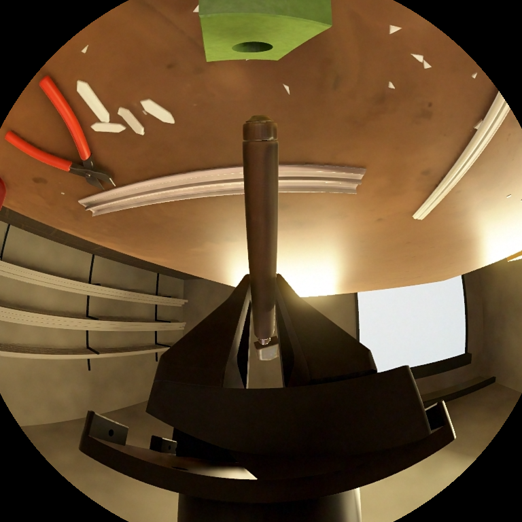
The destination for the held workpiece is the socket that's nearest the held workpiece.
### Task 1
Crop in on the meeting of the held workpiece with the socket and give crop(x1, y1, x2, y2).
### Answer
crop(120, 0, 370, 250)
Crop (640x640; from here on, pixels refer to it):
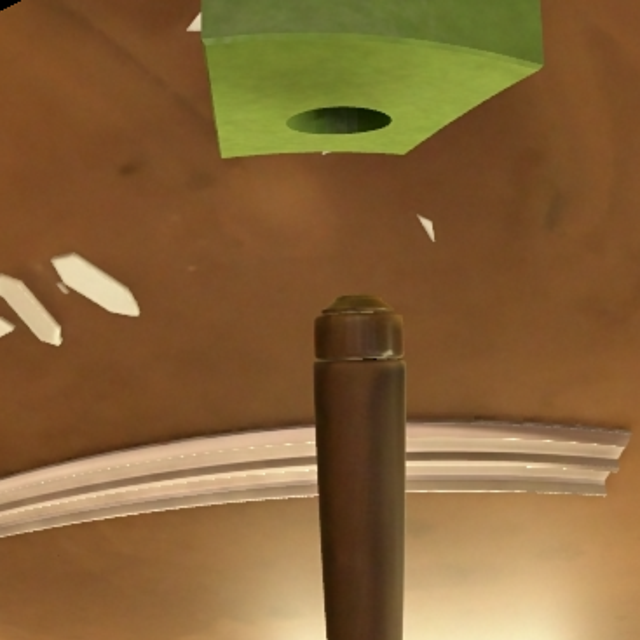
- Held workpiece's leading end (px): (357, 296)

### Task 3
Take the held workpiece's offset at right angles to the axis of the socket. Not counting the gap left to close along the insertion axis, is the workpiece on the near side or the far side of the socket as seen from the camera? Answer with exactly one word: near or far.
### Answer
near
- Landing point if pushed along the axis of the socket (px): (353, 114)
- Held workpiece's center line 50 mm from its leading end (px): (363, 588)
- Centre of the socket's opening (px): (338, 121)
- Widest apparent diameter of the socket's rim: 106 px
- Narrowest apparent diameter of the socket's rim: 28 px

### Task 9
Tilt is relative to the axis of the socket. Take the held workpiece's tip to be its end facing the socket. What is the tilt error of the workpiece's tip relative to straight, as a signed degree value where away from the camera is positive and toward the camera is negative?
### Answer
+6°

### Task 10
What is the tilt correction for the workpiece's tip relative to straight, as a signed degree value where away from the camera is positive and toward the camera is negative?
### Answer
-6°

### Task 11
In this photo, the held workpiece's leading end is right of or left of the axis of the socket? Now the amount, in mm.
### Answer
Right, 2 mm

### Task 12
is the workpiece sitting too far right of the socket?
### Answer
yes
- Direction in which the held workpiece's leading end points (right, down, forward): [-0.02, -0.81, -0.58]
